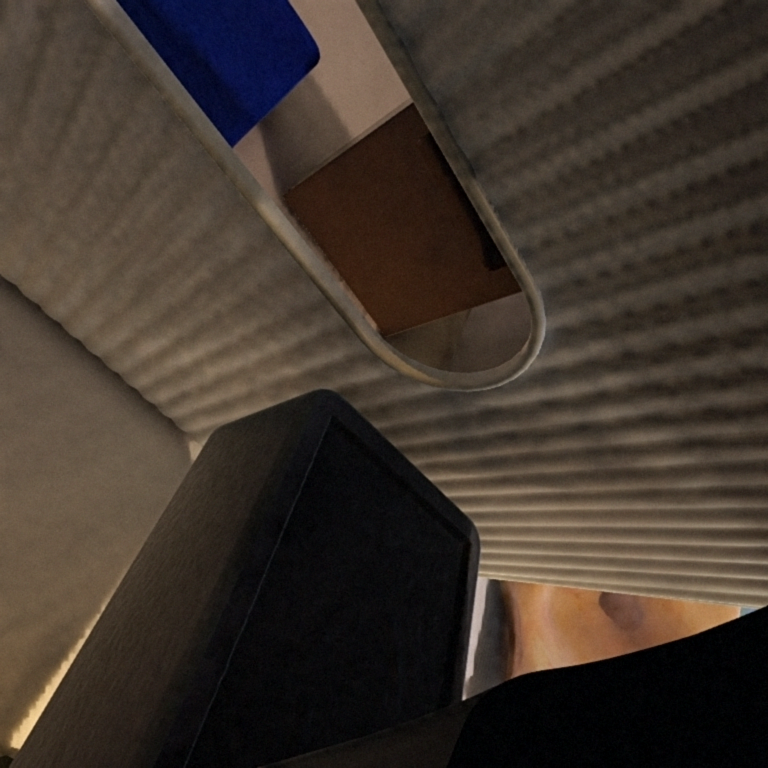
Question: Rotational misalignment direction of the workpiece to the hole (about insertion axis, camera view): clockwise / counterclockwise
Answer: counterclockwise
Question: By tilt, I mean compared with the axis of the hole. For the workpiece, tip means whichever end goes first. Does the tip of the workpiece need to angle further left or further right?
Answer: Further right
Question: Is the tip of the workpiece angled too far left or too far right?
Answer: Too far left
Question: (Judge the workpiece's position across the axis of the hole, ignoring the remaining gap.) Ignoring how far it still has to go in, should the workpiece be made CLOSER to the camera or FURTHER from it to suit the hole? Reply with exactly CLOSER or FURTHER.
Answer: CLOSER
